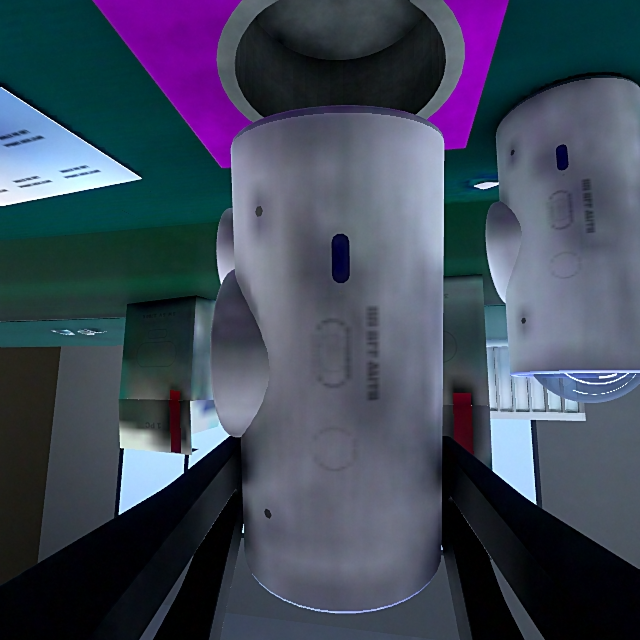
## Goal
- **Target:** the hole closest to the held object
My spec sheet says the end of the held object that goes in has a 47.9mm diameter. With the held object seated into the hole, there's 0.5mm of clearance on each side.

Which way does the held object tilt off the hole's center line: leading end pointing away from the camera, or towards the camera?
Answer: Towards
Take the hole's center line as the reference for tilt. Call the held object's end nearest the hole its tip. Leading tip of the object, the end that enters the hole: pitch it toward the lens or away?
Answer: Away
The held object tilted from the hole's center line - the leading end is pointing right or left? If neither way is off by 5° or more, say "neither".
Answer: neither
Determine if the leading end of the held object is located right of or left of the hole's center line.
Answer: Left
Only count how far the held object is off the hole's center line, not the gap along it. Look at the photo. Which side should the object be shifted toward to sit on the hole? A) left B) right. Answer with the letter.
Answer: B
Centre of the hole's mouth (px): (339, 80)
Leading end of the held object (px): (336, 145)
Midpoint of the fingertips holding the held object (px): (341, 451)
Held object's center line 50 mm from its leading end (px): (339, 359)
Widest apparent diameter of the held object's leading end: 212 px
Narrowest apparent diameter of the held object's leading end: 70 px
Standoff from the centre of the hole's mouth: 16.9 mm
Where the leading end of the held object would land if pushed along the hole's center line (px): (336, 79)
